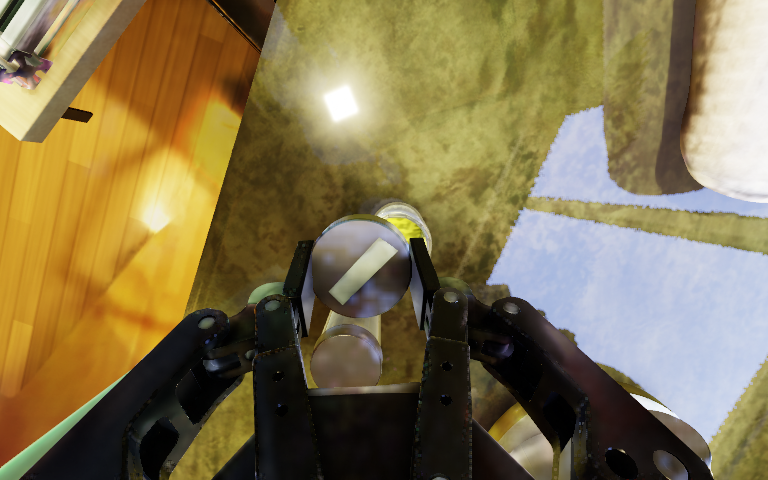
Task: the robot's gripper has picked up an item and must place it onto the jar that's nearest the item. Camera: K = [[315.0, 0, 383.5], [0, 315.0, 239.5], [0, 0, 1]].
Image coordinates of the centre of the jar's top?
x=397, y=249

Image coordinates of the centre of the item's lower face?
x=362, y=262

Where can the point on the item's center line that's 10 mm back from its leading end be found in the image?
x=361, y=268

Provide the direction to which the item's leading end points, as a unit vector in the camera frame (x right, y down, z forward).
[-0.03, -0.20, 0.98]

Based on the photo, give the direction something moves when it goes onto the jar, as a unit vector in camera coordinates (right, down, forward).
[0.00, -0.18, 0.98]

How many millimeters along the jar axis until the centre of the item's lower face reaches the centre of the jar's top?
Hard to tell when looking along the axis: roughly 17 to 36 mm. A side view would help.

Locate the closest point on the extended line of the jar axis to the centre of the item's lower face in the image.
x=400, y=264

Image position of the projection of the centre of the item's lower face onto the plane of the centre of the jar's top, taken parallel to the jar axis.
x=366, y=248

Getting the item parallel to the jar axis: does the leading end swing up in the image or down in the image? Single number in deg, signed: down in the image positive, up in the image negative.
1

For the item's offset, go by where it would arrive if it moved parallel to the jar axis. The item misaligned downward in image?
No

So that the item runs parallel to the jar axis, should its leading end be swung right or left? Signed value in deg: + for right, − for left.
2
